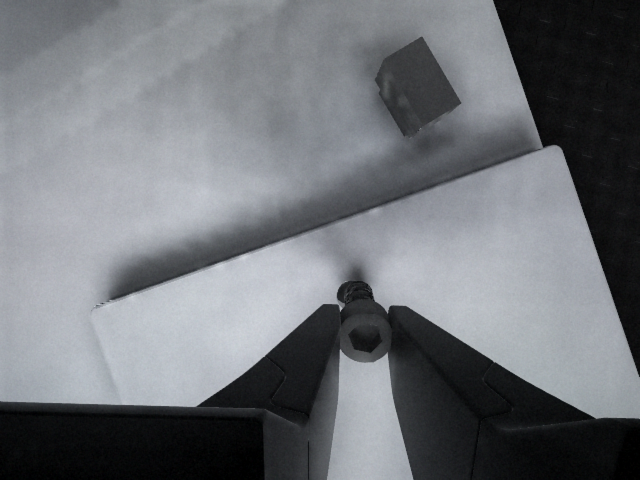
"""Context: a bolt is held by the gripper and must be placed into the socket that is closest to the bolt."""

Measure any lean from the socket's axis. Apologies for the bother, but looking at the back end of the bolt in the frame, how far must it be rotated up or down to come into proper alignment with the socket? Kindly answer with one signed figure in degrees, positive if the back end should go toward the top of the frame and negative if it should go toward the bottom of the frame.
+13°

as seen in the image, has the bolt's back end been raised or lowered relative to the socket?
it's been lowered.

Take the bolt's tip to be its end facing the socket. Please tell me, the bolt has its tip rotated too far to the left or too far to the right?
Too far to the right.

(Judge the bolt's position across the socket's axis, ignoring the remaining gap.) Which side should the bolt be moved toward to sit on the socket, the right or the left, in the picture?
left

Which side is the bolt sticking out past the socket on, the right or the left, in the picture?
right

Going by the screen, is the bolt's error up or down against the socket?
The error is up on the screen.

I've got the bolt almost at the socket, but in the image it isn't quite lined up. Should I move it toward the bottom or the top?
bottom

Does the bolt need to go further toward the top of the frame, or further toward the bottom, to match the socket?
Further toward the bottom
